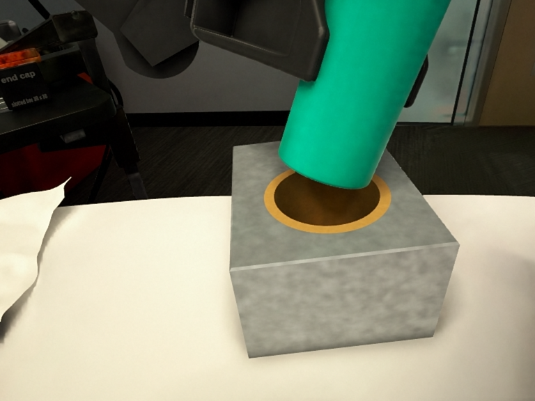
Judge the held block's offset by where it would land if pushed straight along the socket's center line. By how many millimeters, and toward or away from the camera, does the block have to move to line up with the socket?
2.7 mm toward the camera.

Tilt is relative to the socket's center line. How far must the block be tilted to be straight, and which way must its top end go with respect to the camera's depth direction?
12 degrees, top end toward the camera

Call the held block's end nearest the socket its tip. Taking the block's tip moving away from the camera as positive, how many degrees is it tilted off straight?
-12°

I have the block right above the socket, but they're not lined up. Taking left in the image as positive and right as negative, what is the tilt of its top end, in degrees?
-20°

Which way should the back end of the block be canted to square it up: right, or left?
It should be canted left.

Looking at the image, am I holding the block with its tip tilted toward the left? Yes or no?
Yes

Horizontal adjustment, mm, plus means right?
0.8 mm

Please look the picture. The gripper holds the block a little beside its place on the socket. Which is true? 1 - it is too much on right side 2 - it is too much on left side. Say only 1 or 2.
2
